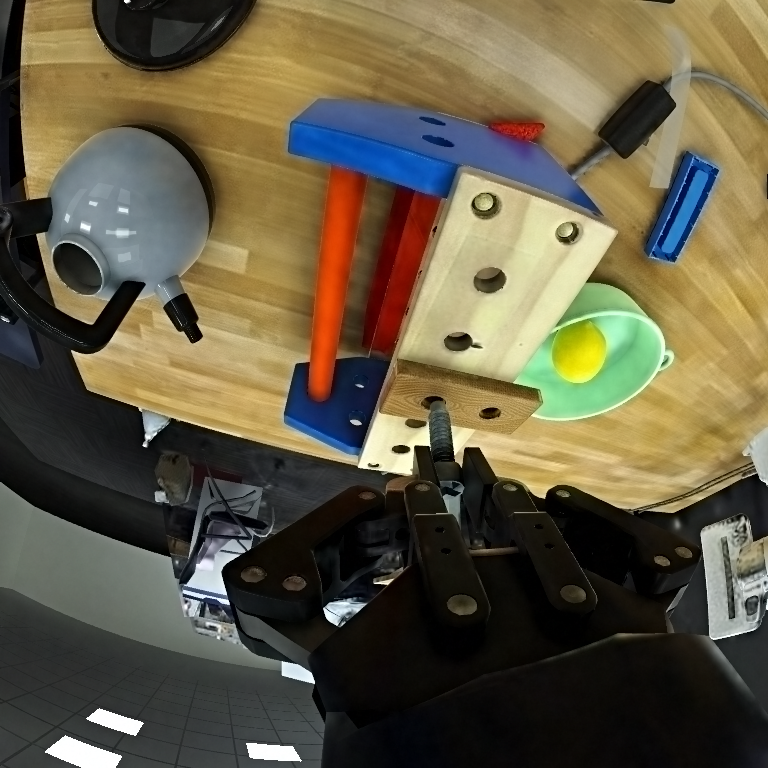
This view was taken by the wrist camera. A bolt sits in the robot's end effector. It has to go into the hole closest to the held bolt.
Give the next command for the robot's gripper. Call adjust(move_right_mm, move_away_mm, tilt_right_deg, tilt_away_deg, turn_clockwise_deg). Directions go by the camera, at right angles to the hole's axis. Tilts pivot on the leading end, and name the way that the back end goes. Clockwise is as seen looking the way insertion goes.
adjust(-2.5, 7.4, -2, 10, 0)
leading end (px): (437, 405)
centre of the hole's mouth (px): (433, 403)
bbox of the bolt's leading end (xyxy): [430, 399, 445, 410]
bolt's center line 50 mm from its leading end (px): (445, 486)
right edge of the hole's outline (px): (445, 402)
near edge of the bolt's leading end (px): (437, 399)
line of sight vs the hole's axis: 56 degrees
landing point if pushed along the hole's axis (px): (437, 395)
